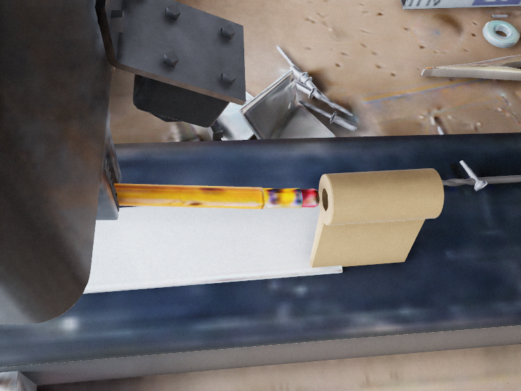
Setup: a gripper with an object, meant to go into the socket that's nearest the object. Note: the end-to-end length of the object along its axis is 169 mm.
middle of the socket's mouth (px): (325, 199)
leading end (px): (317, 198)
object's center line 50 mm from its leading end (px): (193, 196)
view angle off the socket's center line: 74.6°
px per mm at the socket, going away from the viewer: 0.7
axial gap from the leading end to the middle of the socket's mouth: 2.8 mm
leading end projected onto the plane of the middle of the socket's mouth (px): (324, 197)
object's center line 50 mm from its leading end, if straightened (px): (194, 205)
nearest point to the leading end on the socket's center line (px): (318, 200)

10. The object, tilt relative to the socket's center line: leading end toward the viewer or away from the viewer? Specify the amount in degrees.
toward, 0.5°
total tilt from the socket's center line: 4.2°
